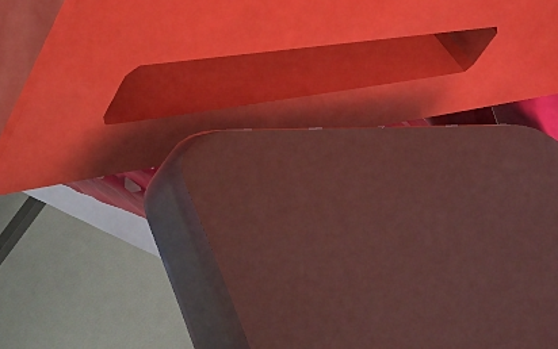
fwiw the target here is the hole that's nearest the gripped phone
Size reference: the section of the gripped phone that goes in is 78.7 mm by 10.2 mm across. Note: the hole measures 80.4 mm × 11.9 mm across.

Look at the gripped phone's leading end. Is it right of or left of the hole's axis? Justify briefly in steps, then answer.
Leading end at x=363, y=139, hole at x=325, y=70
Gap along the axis ≈ 13.5 mm
Pushed straight in, it lands at x=315, y=75
Its miss has a component of 11.5 px left
Scale that way ≈ 6.39 px/mm
Offset = 11.5 / 6.39 = 1.8 mm
Answer: left

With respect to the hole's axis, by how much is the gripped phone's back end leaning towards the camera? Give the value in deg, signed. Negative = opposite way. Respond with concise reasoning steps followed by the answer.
If it were straight, the gripped phone would be seen about 67° from end-on
It's seen about 63° from end-on
Its back end leans 67 - 63 = 4° towards the camera, so its leading end points away from the camera
Answer: 4

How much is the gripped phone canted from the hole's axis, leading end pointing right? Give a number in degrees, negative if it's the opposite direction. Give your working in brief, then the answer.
Leading end at x=363, y=139
30 mm back along its center line: x=452, y=313
If it were straight, that would be at x=482, y=299
The difference has a component of 31.6 px left
At about 7.24 px/mm, that's 31.6 / 7.24 = 4.4 mm
Its back end leans asin(4.4 / 30) = 8° that way, so its leading end points right
Answer: 8

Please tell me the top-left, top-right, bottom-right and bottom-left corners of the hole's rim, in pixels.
x=129, y=66, x=503, y=25, x=467, y=72, x=97, y=127

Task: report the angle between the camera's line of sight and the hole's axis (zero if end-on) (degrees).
63°

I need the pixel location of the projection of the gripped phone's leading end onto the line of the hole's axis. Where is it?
x=373, y=133
